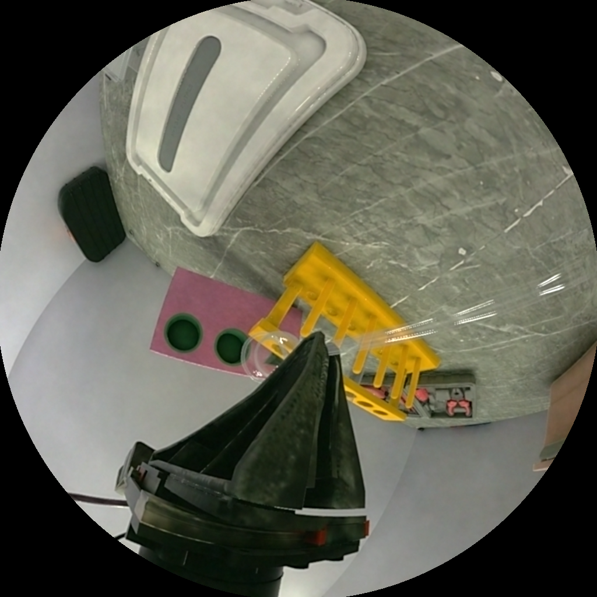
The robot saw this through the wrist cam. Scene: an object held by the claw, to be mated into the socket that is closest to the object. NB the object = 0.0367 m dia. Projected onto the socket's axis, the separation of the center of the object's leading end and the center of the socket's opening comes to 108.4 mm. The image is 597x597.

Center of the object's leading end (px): [264, 357]
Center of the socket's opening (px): [232, 347]
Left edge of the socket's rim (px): [216, 345]
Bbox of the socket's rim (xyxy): [216, 330, 248, 363]
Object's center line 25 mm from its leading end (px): [285, 355]
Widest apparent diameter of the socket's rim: 34 px
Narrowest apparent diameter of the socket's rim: 32 px
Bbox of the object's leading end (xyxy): [240, 332, 286, 383]
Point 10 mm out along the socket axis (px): [235, 346]
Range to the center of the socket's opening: 25.3 cm
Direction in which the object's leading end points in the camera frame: [-0.63, 0.29, 0.72]
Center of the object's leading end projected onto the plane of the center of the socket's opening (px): [229, 361]
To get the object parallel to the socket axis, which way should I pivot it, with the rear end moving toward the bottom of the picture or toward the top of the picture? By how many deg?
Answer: 1 degree down
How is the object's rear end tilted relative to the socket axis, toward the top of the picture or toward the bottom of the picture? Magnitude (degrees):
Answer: 1 degree up
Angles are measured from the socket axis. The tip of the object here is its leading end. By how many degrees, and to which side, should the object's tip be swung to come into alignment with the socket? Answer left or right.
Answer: 7 degrees, right
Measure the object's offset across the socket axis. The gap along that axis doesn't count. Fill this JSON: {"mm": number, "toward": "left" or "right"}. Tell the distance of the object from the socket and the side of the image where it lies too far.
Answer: {"mm": 3.9, "toward": "left"}
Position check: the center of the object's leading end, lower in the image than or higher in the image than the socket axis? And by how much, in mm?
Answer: 17.4 mm lower
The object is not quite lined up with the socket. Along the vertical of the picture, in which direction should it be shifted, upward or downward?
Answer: Upward
